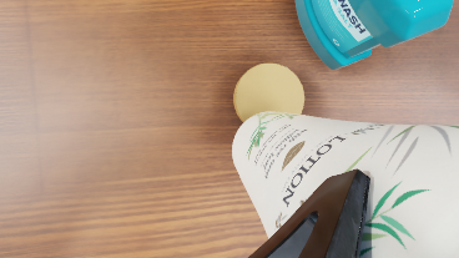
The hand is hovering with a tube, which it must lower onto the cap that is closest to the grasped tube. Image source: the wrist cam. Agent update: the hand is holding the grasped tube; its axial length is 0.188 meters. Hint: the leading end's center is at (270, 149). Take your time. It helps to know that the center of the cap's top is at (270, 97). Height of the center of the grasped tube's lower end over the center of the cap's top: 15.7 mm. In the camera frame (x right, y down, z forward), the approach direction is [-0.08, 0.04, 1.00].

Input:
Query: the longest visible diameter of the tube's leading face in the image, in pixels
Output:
77
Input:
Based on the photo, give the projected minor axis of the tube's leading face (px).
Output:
74
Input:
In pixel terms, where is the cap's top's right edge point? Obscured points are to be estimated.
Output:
(305, 97)
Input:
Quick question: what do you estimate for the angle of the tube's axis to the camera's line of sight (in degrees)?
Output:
14
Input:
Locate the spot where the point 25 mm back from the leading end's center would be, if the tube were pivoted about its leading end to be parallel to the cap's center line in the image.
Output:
(275, 153)
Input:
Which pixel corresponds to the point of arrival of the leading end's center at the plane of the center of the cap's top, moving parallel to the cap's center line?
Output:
(267, 148)
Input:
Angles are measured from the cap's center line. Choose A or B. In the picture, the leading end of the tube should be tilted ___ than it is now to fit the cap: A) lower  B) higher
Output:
A
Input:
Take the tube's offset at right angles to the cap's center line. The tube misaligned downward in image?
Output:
Yes
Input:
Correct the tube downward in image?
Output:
No
